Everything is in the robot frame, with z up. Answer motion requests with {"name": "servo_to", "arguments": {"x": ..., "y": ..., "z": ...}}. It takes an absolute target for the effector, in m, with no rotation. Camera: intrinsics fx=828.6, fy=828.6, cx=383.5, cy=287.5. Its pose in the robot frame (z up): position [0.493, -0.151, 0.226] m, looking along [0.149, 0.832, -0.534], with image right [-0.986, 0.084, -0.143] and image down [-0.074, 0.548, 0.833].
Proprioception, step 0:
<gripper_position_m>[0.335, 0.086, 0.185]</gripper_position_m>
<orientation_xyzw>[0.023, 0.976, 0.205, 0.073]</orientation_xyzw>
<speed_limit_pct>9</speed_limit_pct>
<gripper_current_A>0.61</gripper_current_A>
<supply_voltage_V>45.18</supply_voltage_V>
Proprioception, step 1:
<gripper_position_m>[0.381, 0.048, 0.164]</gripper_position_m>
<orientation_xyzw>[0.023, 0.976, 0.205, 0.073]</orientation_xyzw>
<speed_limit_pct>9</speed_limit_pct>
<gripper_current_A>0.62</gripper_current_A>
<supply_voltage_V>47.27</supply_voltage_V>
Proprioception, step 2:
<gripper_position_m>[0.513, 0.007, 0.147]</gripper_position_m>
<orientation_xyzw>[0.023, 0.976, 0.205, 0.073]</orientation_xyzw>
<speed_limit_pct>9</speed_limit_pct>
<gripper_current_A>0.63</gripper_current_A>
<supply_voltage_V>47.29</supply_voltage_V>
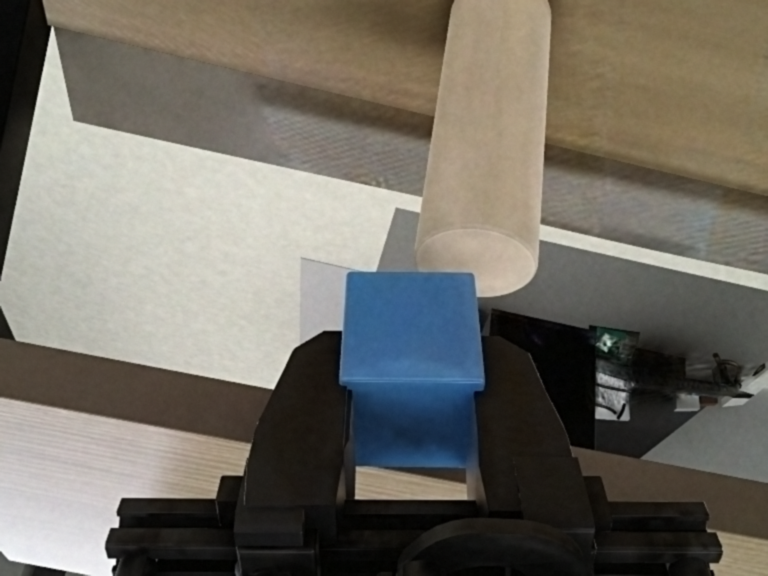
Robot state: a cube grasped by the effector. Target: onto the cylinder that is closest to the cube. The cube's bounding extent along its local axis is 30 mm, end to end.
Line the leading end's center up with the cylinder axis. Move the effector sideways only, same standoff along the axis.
{"name": "servo_to", "arguments": {"x": 0.500, "y": 0.014, "z": 0.147}}

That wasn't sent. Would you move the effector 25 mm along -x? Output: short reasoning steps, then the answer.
Now at [0.513, 0.007, 0.147]
Move by [-0.025, 0.000, 0.000]
x: 0.513 - 0.025 = 0.488
y: 0.007 + 0.000 = 0.007
z: 0.147 + 0.000 = 0.147
=> {"name": "servo_to", "arguments": {"x": 0.488, "y": 0.007, "z": 0.147}}

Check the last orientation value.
[0.023, 0.976, 0.205, 0.073]
